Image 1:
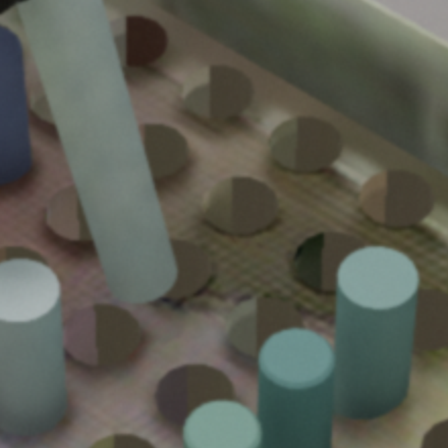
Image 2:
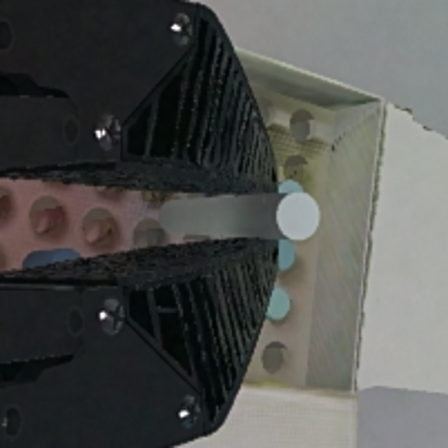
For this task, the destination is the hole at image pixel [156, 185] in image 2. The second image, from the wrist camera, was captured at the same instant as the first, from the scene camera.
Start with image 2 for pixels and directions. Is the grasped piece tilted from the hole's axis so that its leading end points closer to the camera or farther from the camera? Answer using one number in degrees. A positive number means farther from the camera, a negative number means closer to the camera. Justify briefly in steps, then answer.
If it were straight, the grasped piece would be seen about 28° from end-on
It's seen about 19° from end-on
Its rear end leans 28 - 19 = 9° closer to the camera, so its leading end points farther from the camera
Answer: 9
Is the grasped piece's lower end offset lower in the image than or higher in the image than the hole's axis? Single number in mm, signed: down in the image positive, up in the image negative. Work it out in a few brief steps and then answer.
Leading end at (173, 216), hole at (156, 185)
Gap along the axis ≈ 7.0 mm
Pushed straight in, it lands at (159, 218)
Its miss has a component of 33.0 px down in the image
Scale that way ≈ 4.17 px/mm
Offset = 33.0 / 4.17 = 7.9 mm
Answer: 7.9
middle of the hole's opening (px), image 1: (172, 268)
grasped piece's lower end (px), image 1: (143, 279)
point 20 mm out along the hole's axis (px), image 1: (170, 151)
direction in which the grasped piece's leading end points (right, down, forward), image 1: [0.16, 0.68, 0.72]
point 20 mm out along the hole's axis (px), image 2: (195, 177)
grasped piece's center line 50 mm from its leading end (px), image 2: (253, 216)
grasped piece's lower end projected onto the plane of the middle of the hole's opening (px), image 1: (144, 318)
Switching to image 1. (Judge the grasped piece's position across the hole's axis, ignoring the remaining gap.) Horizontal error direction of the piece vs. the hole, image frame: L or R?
L
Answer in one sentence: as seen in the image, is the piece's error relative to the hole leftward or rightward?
Its error is leftward.
